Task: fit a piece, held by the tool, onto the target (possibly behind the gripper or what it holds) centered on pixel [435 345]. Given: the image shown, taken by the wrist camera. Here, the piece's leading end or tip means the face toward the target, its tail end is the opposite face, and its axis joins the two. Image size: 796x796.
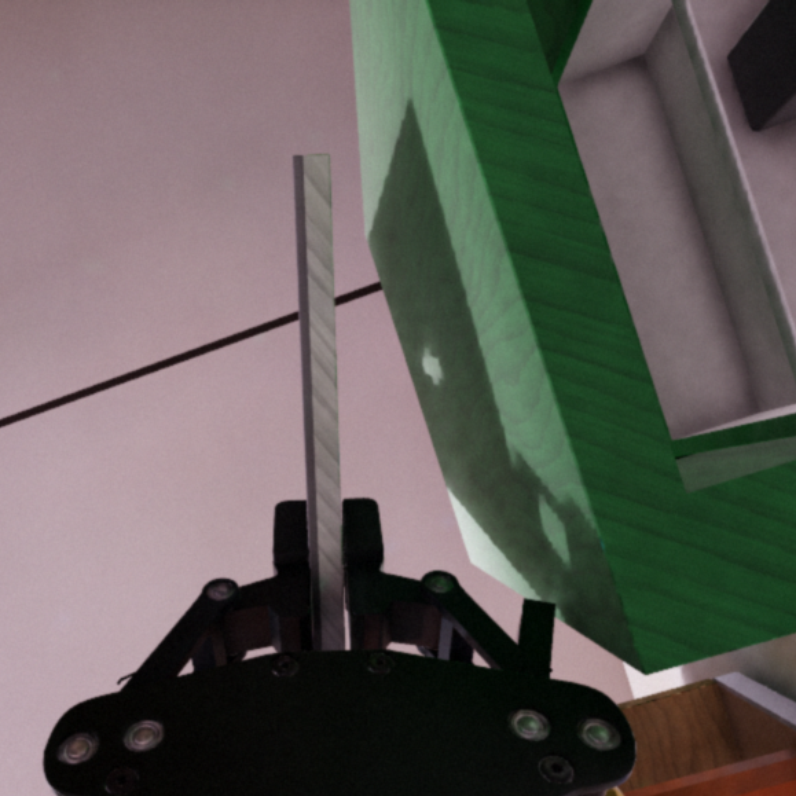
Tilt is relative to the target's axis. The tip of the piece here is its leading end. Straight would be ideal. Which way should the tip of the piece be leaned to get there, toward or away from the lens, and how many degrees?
Toward the lens, 2°
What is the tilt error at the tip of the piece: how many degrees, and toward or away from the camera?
2° away from the camera
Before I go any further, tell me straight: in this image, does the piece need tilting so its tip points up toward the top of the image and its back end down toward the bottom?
Yes
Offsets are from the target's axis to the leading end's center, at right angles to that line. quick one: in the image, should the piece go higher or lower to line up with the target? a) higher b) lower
a
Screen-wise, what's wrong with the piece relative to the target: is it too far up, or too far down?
It's too far down on the screen.
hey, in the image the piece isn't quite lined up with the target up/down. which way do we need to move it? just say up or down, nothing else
up
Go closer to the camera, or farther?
Closer.
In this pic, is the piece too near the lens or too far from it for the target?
Too far
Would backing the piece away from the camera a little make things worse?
Yes
